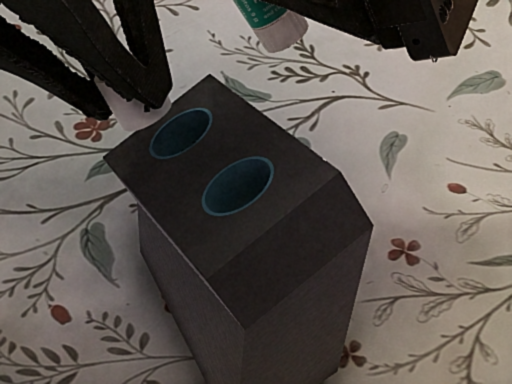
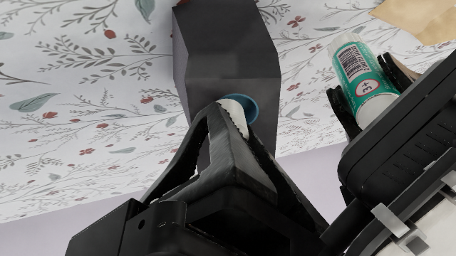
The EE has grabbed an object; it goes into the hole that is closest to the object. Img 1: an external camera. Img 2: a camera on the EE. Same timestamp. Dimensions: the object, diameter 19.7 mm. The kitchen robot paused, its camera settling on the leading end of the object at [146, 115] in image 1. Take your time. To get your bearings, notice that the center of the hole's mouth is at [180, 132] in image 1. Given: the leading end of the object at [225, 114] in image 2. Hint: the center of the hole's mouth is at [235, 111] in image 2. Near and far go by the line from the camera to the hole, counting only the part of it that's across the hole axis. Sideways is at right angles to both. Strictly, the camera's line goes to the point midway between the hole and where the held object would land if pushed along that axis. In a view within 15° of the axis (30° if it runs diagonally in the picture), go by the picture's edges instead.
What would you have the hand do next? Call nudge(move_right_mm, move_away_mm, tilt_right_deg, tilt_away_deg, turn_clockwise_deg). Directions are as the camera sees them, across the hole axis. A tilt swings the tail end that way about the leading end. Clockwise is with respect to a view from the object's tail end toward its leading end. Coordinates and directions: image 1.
nudge(6.1, -6.5, -6, -6, 0)
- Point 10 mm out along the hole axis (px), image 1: [165, 112]
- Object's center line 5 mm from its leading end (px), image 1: [140, 103]
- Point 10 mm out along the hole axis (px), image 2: [235, 123]
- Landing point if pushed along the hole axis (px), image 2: [225, 102]
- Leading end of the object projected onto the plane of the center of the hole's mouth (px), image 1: [161, 135]
